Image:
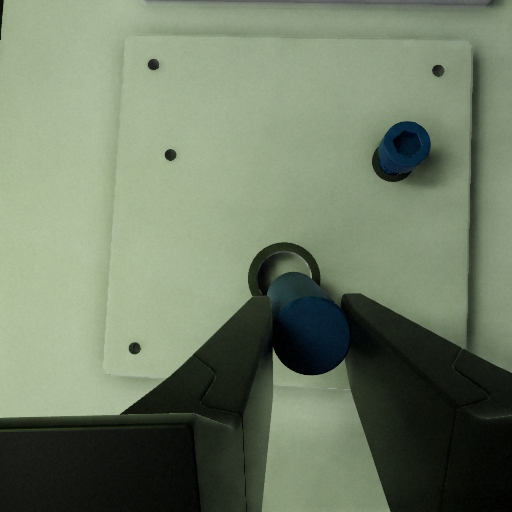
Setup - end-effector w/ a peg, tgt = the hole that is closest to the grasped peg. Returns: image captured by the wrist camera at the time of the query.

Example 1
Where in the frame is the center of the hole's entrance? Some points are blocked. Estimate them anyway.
(284, 278)
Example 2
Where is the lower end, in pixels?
(293, 298)
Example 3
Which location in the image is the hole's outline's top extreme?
(283, 250)
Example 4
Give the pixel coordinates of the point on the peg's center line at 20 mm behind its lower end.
(299, 310)
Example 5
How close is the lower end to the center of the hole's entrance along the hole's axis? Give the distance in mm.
Hard to tell from nearly end-on: roughly 0 to 16 mm. A look from the side would settle it.
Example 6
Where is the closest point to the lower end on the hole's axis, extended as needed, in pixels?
(284, 278)
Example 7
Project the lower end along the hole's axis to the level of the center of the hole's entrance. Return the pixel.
(293, 298)
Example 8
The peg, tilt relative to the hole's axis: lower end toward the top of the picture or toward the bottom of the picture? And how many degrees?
8 degrees up
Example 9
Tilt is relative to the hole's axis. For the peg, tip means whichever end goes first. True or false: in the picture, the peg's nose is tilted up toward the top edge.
True
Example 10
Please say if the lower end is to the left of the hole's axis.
no
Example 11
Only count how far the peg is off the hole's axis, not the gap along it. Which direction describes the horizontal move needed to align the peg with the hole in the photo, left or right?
Left
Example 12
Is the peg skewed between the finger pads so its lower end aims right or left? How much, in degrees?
0 degrees
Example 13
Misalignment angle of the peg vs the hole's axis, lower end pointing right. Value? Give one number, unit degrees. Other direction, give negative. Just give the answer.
-3
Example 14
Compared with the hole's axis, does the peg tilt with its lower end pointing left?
yes
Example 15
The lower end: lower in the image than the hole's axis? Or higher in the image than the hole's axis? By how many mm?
6.0 mm lower
